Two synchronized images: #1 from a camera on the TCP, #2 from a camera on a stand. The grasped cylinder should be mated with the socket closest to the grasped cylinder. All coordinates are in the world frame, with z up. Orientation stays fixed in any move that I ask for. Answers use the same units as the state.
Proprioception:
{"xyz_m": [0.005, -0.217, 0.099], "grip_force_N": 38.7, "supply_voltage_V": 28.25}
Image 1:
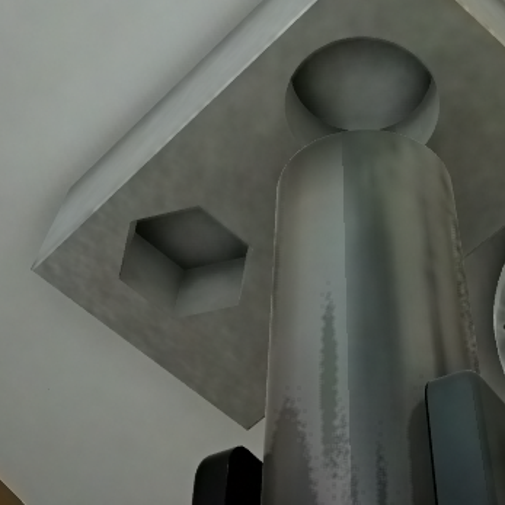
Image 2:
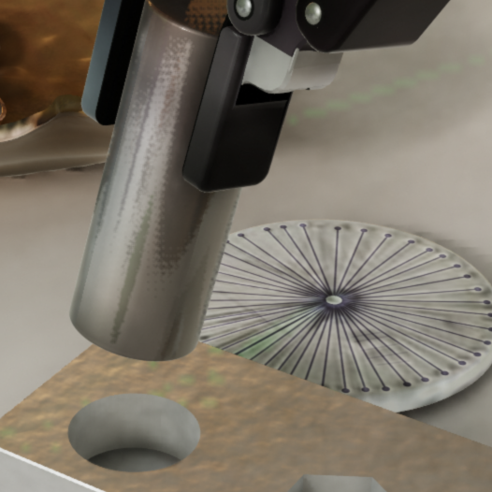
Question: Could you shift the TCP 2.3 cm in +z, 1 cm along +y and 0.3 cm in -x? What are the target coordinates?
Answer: [0.002, -0.207, 0.122]
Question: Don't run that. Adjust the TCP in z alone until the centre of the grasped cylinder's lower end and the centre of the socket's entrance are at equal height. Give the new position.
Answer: [0.005, -0.217, 0.068]
